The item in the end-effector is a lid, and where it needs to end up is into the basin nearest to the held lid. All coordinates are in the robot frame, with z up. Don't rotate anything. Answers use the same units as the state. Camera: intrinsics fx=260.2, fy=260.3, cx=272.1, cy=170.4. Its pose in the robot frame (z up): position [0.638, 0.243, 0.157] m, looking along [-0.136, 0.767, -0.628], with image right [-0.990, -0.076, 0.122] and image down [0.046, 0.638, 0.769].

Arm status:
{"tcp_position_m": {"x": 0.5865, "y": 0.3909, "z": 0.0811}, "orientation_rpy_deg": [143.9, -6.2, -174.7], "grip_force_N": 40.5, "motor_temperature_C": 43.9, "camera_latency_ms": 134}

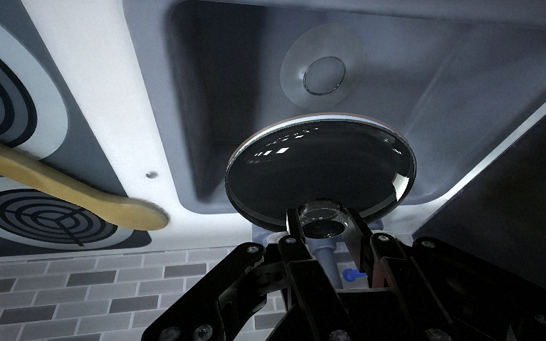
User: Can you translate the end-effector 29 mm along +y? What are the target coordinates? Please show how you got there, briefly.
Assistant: Now at {"x": 0.5865, "y": 0.3909, "z": 0.0811}
Move by {"x": 0.0000, "y": 0.0290, "z": 0.0000}
x: 0.5865 + 0.0000 = 0.5865
y: 0.3909 + 0.0290 = 0.4199
z: 0.0811 + 0.0000 = 0.0811
Answer: {"x": 0.5865, "y": 0.4199, "z": 0.0811}
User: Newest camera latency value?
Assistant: 134 ms
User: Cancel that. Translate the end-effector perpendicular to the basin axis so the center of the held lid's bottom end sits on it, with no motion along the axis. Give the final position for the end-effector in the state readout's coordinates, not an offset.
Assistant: {"x": 0.5581, "y": 0.3710, "z": 0.0811}
